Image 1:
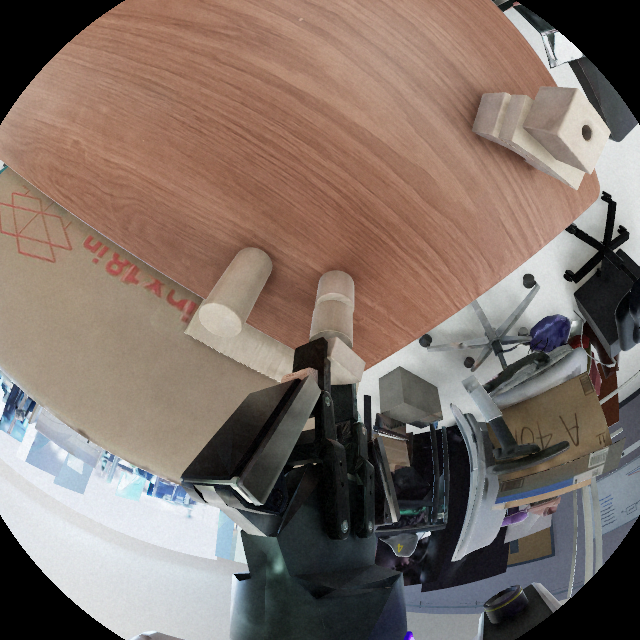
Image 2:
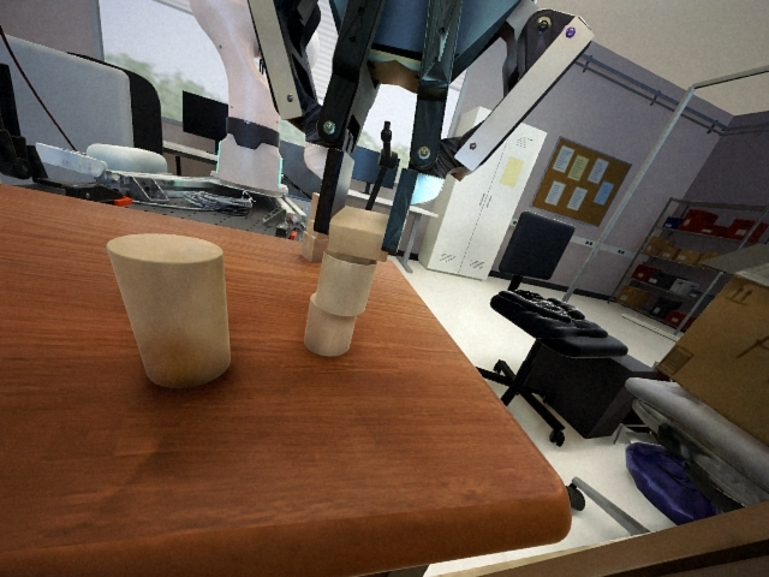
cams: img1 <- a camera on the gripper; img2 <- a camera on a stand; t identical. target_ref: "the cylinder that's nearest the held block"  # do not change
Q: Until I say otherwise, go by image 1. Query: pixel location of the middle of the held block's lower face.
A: (335,354)
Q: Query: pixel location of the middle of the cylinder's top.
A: (330,346)
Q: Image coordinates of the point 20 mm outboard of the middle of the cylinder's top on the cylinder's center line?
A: (328,371)
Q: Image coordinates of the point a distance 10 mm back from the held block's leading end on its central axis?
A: (330,367)
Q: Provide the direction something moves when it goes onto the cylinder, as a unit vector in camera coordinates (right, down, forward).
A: [0.08, -0.69, 0.72]
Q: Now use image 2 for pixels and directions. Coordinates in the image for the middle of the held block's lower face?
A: (359,244)
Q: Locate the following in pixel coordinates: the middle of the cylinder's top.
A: (351,255)
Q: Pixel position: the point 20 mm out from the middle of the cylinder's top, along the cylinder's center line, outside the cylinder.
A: (359,218)
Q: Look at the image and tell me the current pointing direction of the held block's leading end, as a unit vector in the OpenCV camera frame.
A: [-0.21, 0.80, 0.56]
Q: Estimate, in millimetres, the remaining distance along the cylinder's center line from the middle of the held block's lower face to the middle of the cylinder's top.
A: 6.2 mm
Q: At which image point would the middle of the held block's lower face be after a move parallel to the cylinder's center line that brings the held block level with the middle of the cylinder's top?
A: (356,255)
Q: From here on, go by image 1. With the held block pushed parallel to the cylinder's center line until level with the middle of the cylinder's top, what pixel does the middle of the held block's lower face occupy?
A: (335,347)
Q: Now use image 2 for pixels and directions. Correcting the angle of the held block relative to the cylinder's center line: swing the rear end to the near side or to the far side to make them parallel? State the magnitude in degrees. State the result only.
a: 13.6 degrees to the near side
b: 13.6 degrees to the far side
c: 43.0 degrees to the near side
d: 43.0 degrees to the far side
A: b
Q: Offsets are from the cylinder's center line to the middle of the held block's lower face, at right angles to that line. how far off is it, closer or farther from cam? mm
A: farther, 2.0 mm
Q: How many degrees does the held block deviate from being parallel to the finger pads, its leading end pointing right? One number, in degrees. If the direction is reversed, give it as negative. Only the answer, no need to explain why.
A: 0.2
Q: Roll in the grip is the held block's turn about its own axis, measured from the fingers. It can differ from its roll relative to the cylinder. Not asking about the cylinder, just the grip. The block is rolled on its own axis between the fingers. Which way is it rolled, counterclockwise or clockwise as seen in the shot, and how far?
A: Counterclockwise, 10.5°
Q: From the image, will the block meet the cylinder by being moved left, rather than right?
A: Yes
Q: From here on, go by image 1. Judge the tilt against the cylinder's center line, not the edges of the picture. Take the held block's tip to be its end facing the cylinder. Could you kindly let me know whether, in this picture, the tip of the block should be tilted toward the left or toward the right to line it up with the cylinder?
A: The tip should be tilted toward the left.
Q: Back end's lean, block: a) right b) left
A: b
